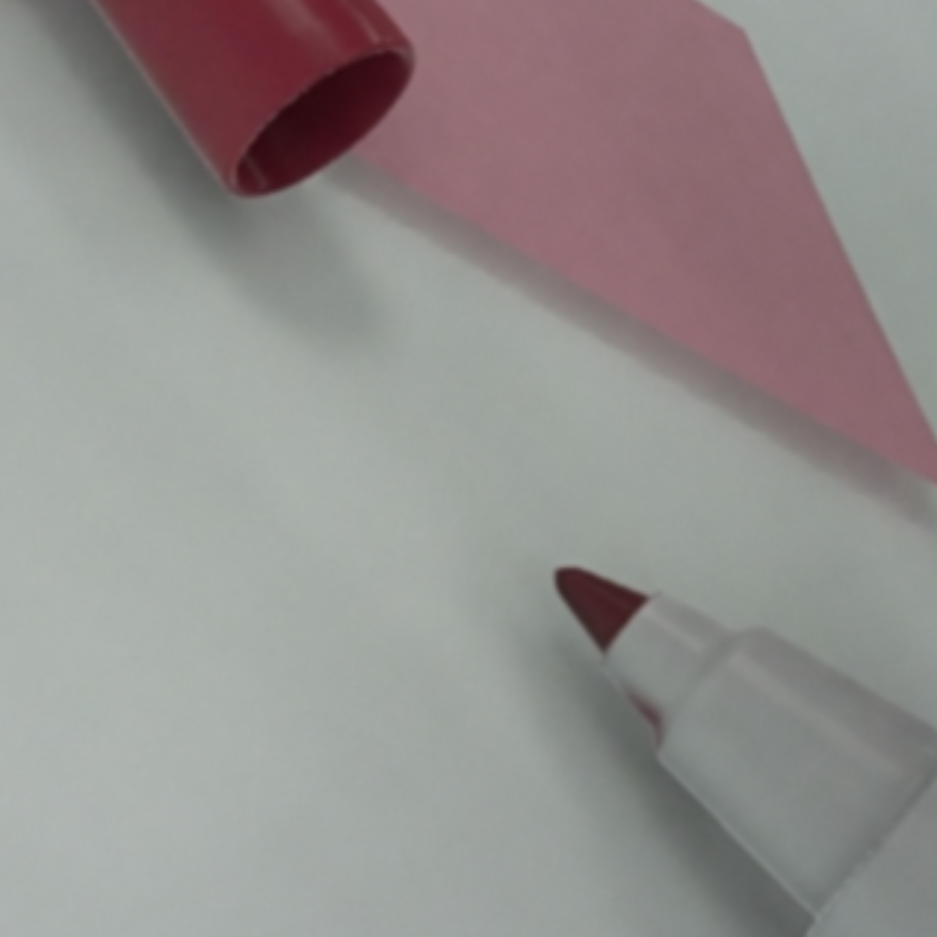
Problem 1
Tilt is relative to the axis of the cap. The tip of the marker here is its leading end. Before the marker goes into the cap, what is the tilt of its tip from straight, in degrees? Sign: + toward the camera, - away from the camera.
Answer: -3.2°

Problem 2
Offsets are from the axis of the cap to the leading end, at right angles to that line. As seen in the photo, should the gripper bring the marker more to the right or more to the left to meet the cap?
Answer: It should bring it more to the right.

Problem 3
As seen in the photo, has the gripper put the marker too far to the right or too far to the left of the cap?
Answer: It has put it too far to the left.

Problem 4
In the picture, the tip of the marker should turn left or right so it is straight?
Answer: right

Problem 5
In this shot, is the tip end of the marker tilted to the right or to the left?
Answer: It's tilted to the left.

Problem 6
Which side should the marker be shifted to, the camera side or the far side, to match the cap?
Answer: The camera side, 2.3 mm.

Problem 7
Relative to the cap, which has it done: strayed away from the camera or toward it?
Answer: away

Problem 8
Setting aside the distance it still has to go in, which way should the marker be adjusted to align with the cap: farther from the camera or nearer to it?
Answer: Nearer
